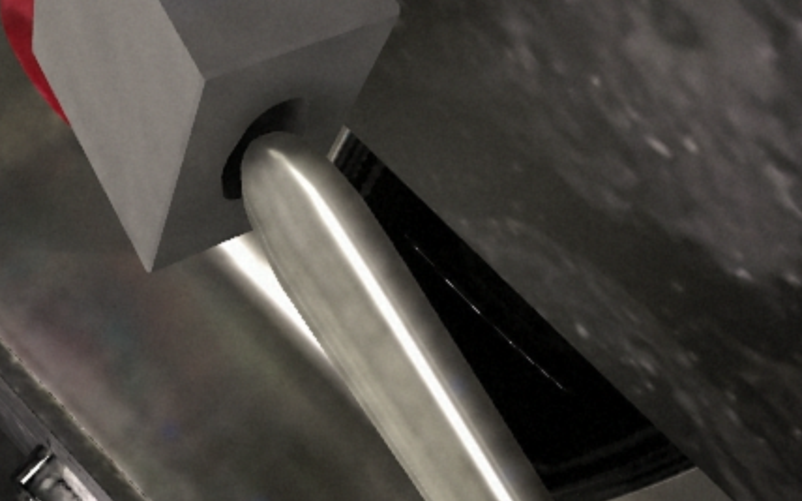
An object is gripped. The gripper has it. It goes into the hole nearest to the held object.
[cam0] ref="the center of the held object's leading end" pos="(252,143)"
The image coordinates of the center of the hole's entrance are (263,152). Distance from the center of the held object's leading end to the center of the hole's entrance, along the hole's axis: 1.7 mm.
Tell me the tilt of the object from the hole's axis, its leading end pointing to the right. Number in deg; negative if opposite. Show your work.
Leading end at (252,143)
30 mm back along its center line: (411,383)
If it were straight, that would be at (396,392)
The difference has a component of 17.1 px to the right
At about 10.2 px/mm, that's 17.1 / 10.2 = 1.7 mm
Its tail end leans asin(1.7 / 30) = 3° that way, so its leading end points to the left
=> -3
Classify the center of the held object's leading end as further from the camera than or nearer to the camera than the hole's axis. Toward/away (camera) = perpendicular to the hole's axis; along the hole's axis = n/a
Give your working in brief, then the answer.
Leading end at (252,143), hole at (263,152)
Gap along the axis ≈ 1.7 mm
Pushed straight in, it lands at (245,129)
Its miss has a component of 28.4 px nearer to the camera
Scale that way ≈ 3.28 px/mm
Offset = 28.4 / 3.28 = 8.7 mm
=> Nearer
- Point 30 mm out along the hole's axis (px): (397,383)
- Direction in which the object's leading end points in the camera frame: [-0.54, -0.80, 0.27]
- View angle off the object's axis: 71 degrees
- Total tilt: 4 degrees
